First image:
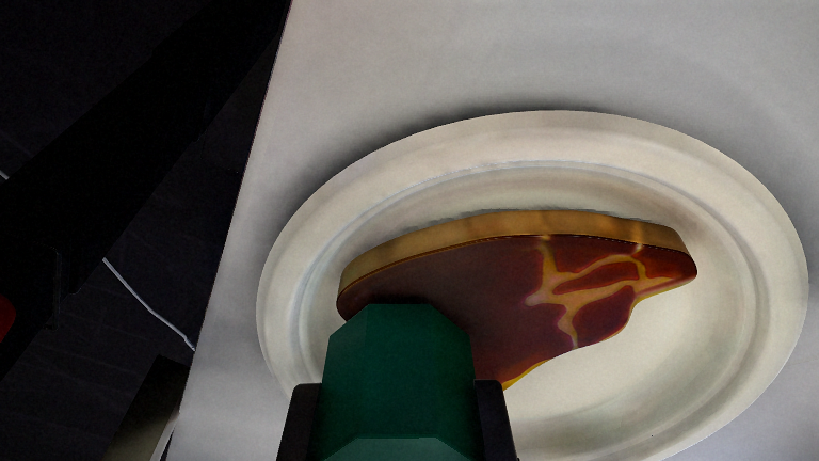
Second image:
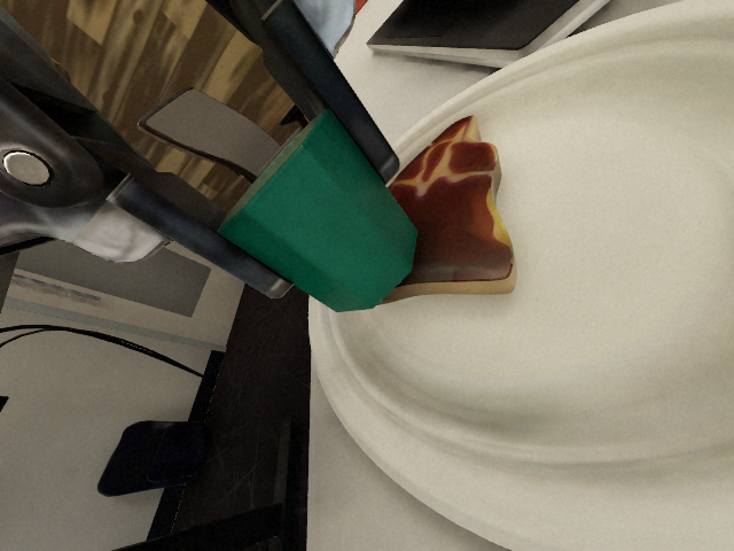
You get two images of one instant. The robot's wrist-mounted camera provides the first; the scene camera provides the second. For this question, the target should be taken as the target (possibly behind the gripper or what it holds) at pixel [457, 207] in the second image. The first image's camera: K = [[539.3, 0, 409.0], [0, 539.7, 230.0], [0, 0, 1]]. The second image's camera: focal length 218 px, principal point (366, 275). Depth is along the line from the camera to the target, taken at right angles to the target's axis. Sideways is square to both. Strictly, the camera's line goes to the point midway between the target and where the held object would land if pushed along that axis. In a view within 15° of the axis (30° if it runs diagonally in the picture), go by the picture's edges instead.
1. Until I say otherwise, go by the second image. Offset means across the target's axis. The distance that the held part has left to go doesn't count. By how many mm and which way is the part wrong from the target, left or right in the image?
35 mm left

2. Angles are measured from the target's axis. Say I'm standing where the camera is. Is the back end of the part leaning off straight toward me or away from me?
Away

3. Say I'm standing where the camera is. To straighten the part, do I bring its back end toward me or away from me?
Toward
